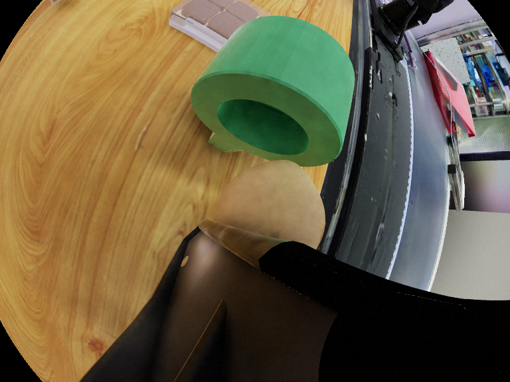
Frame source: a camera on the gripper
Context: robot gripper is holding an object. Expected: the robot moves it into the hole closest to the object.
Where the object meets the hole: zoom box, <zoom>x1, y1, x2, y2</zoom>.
<zoom>130, 0, 440, 310</zoom>
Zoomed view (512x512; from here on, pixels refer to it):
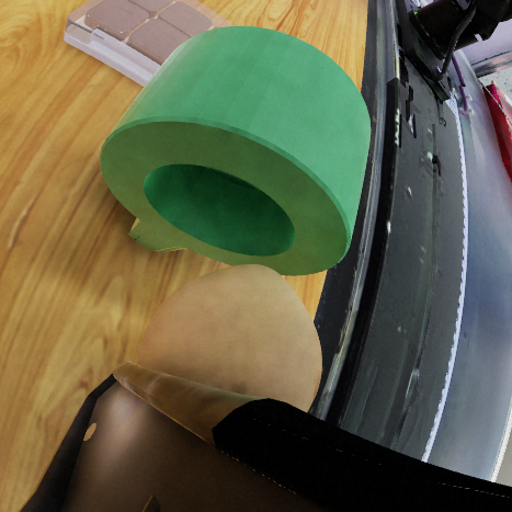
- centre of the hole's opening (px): [216, 216]
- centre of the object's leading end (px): [265, 268]
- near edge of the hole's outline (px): [224, 172]
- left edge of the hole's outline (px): [144, 191]
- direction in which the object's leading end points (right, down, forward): [0.37, -0.92, 0.14]
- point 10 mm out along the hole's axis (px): [198, 259]
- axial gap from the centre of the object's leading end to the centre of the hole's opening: 7.8 mm
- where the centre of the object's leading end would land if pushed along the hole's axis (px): [278, 233]
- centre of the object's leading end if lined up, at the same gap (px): [202, 249]
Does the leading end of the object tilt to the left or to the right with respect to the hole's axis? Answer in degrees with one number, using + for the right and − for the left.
0
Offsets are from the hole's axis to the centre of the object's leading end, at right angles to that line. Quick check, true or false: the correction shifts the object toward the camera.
False
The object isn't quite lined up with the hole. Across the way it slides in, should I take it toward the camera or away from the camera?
away
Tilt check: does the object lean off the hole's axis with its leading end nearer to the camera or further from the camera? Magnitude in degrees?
1 deg nearer
